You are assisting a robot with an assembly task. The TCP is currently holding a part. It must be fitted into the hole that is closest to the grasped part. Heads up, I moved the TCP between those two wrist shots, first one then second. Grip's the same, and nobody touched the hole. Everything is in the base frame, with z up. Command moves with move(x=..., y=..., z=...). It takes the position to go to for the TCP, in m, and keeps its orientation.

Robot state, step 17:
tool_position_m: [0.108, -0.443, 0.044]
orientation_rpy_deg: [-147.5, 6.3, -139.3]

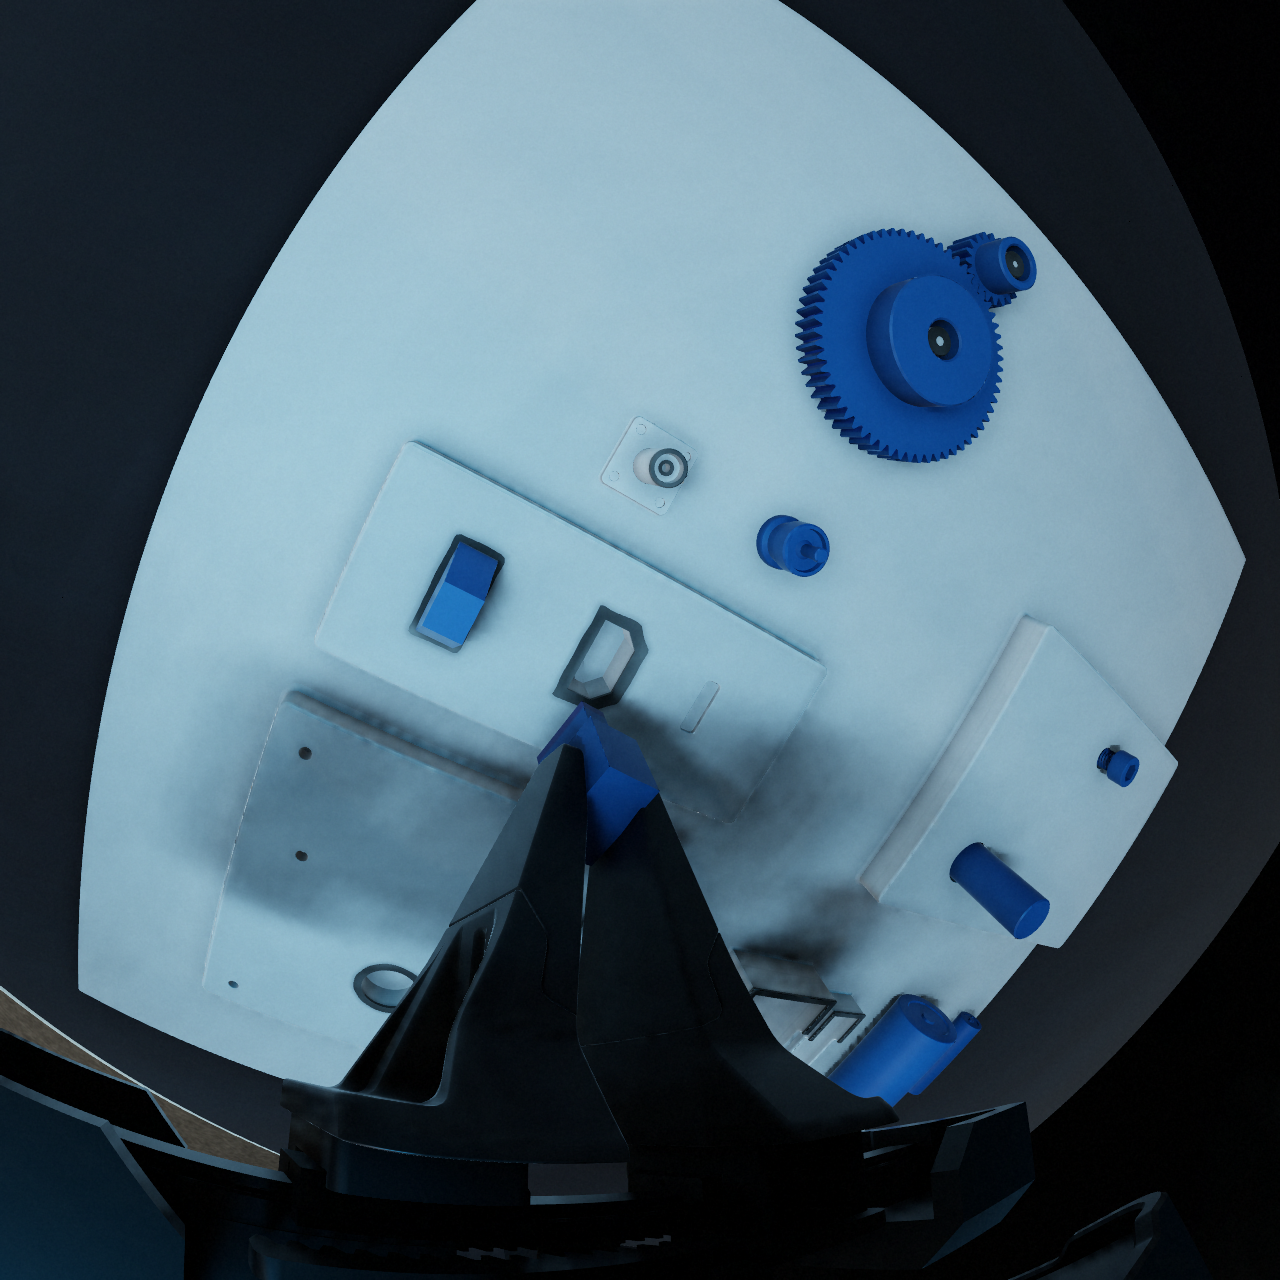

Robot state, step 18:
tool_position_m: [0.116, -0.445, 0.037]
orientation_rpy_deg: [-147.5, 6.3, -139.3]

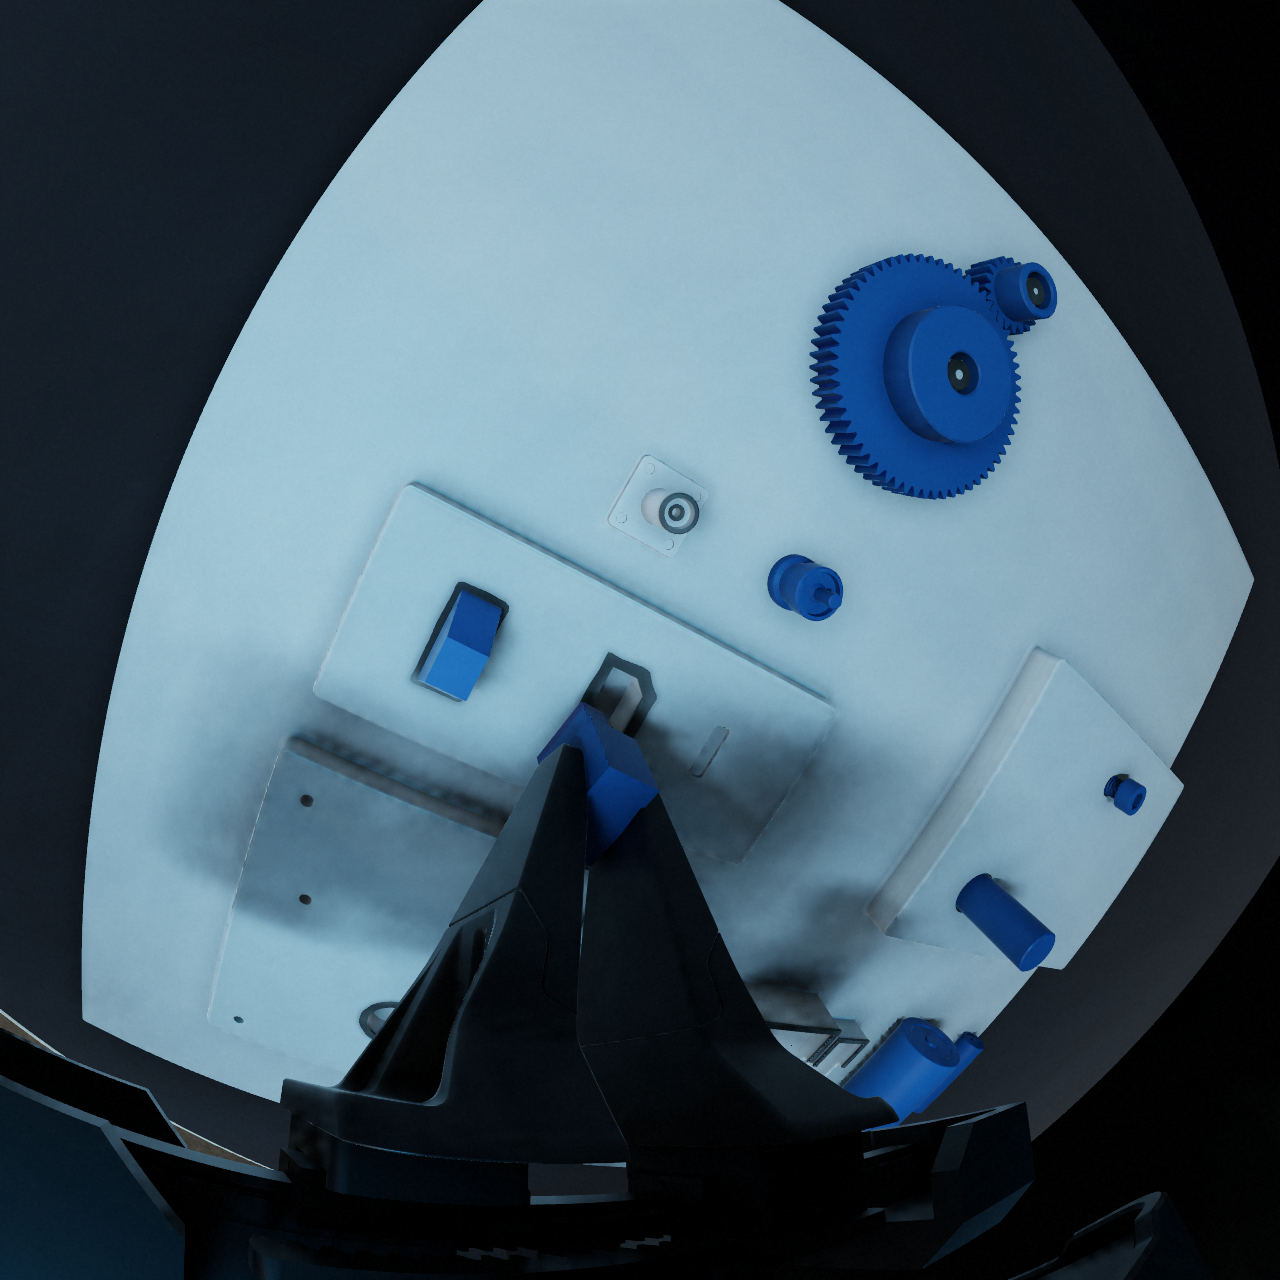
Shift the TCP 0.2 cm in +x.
move(x=0.118, y=-0.445, z=0.037)

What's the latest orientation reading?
[-147.5, 6.3, -139.3]

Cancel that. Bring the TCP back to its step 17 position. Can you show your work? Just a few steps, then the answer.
Now at [0.116, -0.445, 0.037]
Move by [-0.008, 0.002, 0.007]
x: 0.116 - 0.008 = 0.108
y: -0.445 + 0.002 = -0.443
z: 0.037 + 0.007 = 0.044
Final answer: move(x=0.108, y=-0.443, z=0.044)

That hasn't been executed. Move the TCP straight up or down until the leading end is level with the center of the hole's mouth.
move(x=0.116, y=-0.445, z=0.030)
